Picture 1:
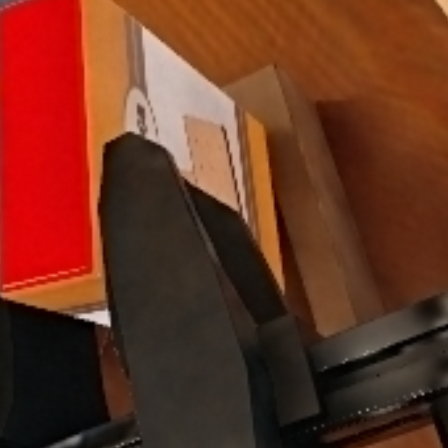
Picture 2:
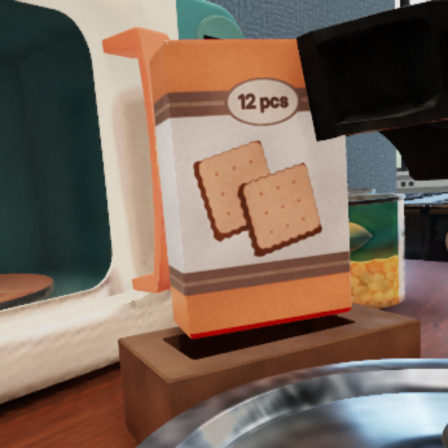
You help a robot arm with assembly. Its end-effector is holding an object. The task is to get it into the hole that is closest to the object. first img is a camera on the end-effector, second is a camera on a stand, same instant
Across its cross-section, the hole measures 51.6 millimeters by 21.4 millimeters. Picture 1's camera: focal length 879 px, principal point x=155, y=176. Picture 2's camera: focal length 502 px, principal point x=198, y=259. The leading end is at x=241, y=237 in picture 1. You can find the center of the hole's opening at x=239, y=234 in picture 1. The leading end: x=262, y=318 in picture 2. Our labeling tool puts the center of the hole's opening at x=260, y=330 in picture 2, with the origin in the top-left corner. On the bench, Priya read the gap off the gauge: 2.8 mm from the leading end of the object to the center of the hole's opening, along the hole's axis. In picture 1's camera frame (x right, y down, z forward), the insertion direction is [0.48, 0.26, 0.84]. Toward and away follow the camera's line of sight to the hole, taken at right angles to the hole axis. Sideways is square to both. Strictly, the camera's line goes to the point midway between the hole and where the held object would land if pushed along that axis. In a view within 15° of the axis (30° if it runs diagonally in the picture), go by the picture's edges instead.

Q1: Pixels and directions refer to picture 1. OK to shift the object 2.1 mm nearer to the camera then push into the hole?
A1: Not yet. That move goes the wrong way. Turn the object 9 deg anticlockwise, as seen from its back end. Shift the object 2.1 mm further from the camera. Then push it straight in.
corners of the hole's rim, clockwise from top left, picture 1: x=171, y=150, x=251, y=114, x=318, y=332, x=225, y=363
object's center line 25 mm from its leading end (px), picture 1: x=188, y=209
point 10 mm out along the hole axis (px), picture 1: x=220, y=224
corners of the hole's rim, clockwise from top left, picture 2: x=160, y=338, x=310, y=307, x=358, y=322, x=193, y=360
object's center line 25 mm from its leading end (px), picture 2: x=256, y=230
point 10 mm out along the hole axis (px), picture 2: x=258, y=295
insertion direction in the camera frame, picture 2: [0.07, 0.99, 0.15]
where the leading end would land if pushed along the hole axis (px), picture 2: x=262, y=328
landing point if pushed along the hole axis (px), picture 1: x=246, y=239
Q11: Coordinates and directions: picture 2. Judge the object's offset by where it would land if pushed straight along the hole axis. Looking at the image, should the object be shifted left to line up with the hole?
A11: Yes
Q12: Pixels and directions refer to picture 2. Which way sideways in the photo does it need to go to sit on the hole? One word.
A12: left
